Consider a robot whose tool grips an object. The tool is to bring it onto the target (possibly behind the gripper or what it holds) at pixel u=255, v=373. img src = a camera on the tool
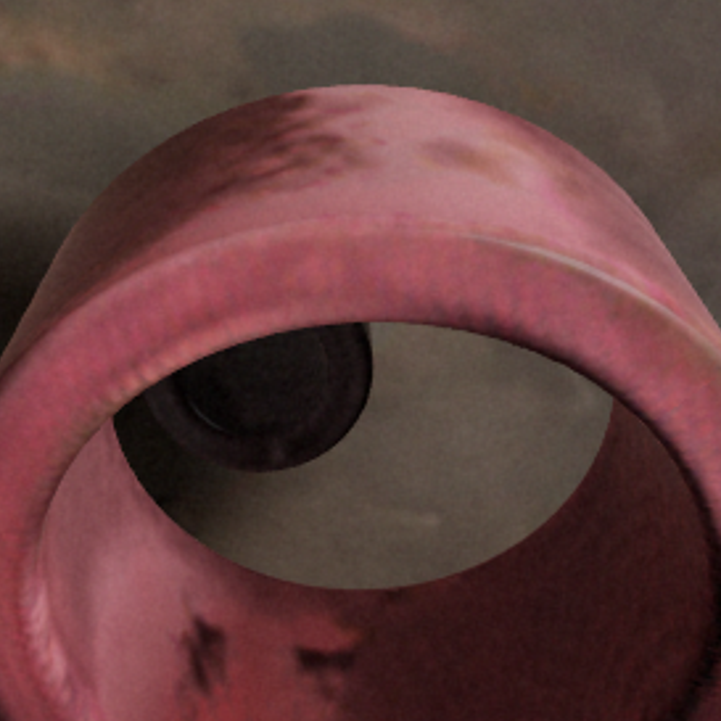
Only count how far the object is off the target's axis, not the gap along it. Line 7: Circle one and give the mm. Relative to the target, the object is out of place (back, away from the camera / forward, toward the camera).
Forward, toward the camera, 4.2 mm
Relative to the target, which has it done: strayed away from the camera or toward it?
toward
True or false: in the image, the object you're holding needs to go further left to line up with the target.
True
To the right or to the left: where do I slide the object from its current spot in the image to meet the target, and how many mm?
To the left, 11.8 mm
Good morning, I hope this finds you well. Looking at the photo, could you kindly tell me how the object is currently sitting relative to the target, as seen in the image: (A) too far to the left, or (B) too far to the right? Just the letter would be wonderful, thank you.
B
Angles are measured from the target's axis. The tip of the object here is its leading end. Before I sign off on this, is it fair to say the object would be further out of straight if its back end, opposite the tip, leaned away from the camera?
Yes
